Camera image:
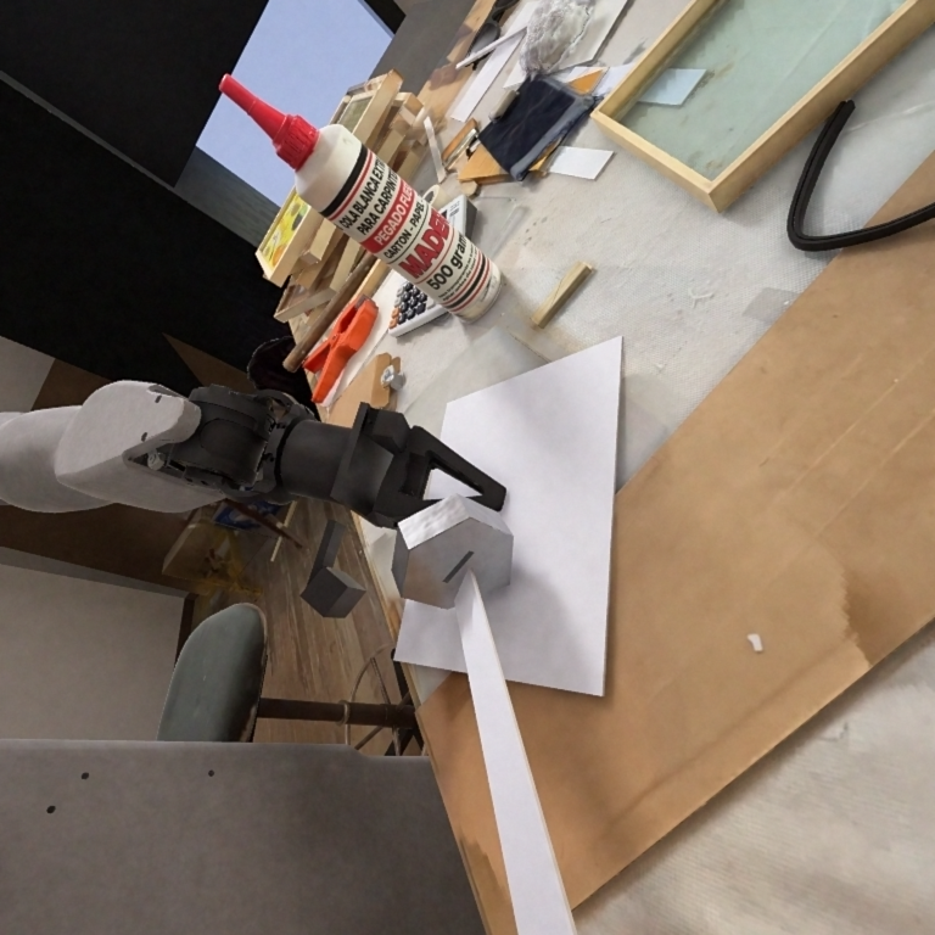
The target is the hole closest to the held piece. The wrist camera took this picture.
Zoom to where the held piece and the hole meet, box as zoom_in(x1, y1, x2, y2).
zoom_in(390, 540, 580, 730)
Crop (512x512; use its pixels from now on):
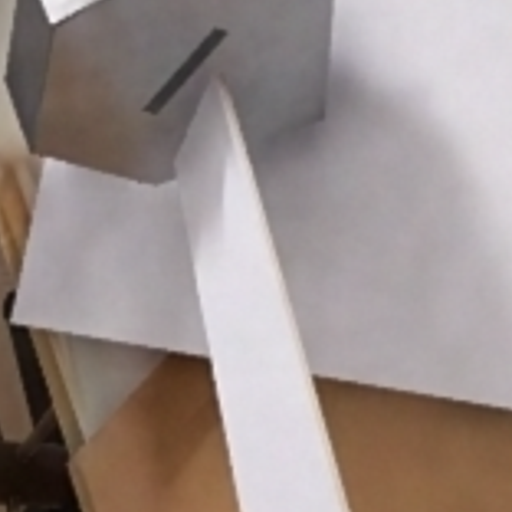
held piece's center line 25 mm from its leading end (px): (214, 187)
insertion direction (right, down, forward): [-0.37, -0.56, 0.74]
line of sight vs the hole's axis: 51°

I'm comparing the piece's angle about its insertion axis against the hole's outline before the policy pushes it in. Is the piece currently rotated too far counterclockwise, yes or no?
Yes.

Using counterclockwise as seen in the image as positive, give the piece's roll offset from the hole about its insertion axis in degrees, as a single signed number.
15

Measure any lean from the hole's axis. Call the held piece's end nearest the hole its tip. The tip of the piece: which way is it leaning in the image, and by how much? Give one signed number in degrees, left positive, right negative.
-7°

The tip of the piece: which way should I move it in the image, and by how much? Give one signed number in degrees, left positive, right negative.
7°

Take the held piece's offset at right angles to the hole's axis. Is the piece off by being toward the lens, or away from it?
Away from the lens, 9 mm.

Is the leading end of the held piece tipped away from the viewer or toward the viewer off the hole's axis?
away

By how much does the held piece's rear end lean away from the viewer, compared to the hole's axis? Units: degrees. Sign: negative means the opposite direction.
-21
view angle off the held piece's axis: 33°
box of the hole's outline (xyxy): [141, 26, 229, 114]
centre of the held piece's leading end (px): (198, 118)
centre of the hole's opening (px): (185, 71)
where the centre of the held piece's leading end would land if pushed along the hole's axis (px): (188, 98)
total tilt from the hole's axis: 22°
